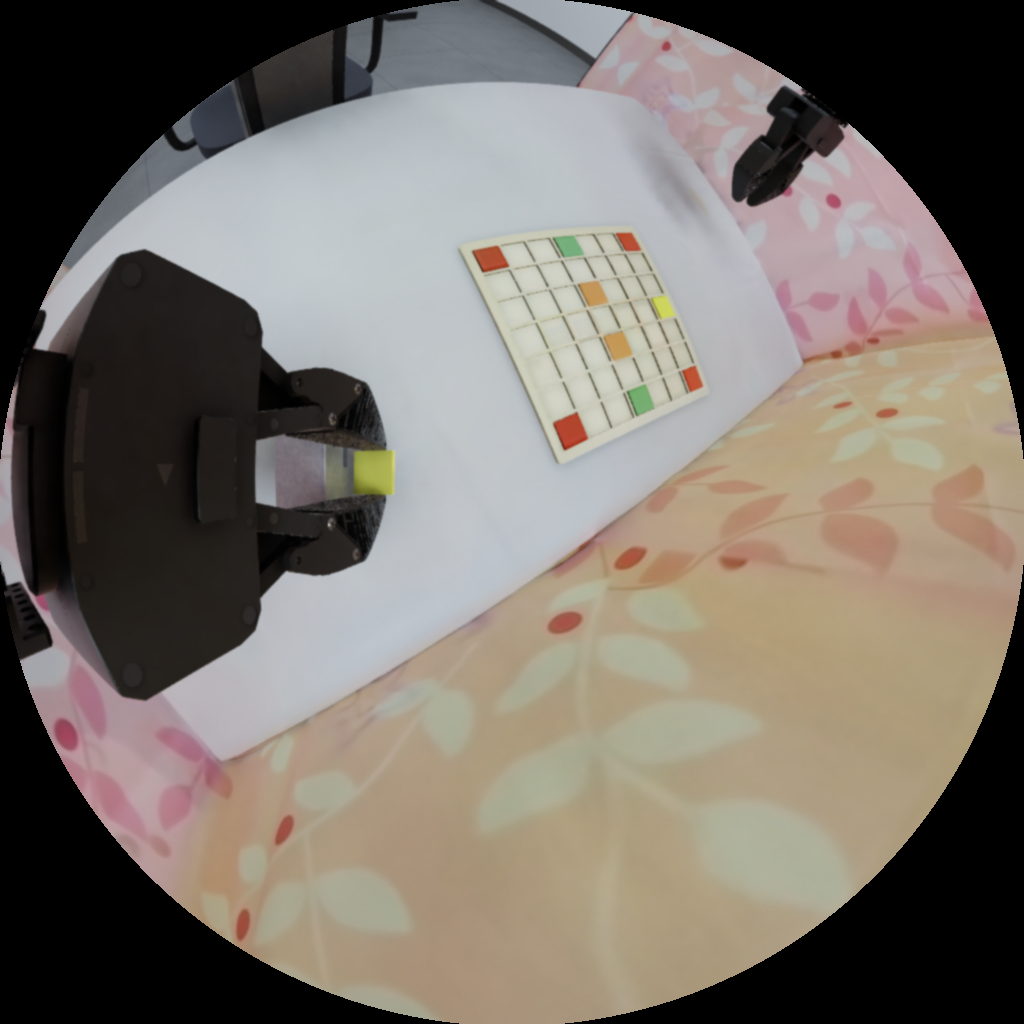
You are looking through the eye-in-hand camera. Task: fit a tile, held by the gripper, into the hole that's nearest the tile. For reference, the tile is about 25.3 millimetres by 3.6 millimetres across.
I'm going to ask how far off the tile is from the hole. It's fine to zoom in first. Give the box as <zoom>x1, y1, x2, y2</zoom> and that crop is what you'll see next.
<zoom>290, 390, 480, 580</zoom>
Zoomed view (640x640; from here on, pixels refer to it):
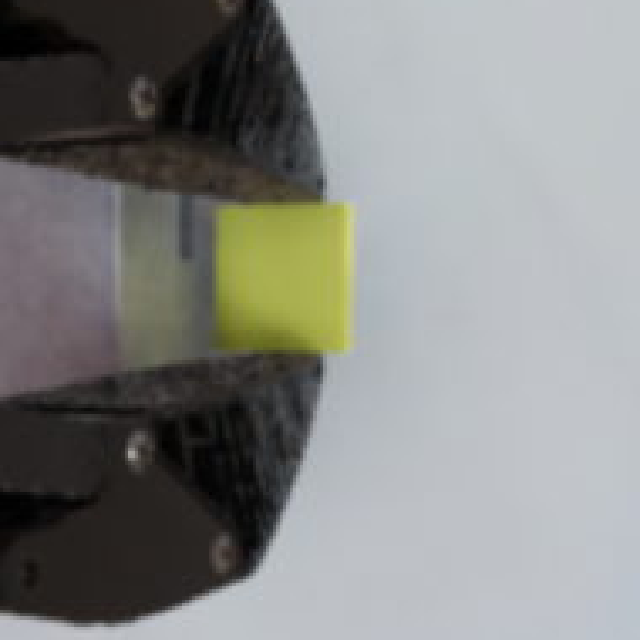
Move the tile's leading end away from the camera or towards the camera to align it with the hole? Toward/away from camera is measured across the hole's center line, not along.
Towards
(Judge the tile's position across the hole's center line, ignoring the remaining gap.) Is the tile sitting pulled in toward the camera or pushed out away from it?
Pushed out away from the camera, 4.3 mm.
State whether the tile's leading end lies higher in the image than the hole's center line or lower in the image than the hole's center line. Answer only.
Lower
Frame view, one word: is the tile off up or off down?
down
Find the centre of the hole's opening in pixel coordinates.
[186, 183]
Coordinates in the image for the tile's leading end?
[220, 278]
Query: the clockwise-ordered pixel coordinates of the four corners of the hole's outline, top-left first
[182, 106], [195, 109], [193, 260], [179, 260]
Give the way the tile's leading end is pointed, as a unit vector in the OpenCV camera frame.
[-1.00, -0.03, 0.08]
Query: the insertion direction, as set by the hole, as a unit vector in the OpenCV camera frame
[-1.00, -0.01, 0.06]
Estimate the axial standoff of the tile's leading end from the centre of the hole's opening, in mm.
4.0
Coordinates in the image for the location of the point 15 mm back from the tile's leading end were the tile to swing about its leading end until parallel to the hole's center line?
[295, 276]
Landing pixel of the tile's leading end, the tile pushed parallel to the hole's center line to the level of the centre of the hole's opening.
[201, 279]
